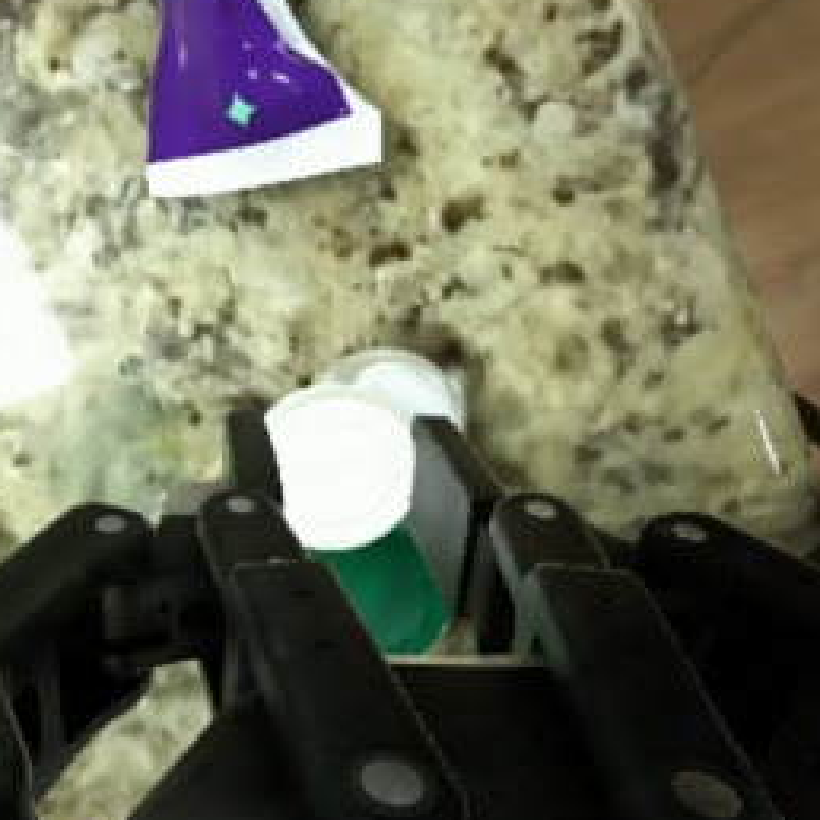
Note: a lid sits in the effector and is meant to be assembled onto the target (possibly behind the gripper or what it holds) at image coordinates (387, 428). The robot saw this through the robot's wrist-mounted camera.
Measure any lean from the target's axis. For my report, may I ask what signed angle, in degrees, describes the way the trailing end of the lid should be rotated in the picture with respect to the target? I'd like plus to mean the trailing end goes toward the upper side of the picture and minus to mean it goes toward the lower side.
+11°

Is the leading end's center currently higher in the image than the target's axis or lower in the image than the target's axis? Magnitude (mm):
4.7 mm lower

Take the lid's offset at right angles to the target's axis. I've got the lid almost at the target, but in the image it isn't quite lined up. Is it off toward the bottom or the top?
bottom

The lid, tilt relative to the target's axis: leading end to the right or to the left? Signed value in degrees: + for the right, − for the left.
-6

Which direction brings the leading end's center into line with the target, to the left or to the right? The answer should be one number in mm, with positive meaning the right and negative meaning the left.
12.0

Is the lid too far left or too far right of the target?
left

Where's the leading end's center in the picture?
[330, 460]

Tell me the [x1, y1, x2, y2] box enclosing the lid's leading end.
[249, 383, 412, 533]

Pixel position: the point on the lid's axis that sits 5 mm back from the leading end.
[334, 471]

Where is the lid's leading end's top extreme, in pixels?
[335, 382]

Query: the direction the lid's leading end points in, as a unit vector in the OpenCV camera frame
[0.00, -0.36, 0.93]

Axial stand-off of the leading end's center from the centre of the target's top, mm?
Can't tell exactly when looking along the axis: roughly 2 to 21 mm. A look from the side would help.

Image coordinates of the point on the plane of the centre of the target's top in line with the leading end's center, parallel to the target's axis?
[327, 449]

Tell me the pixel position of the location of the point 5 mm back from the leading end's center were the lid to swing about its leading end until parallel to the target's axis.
[332, 466]

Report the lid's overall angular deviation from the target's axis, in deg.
13
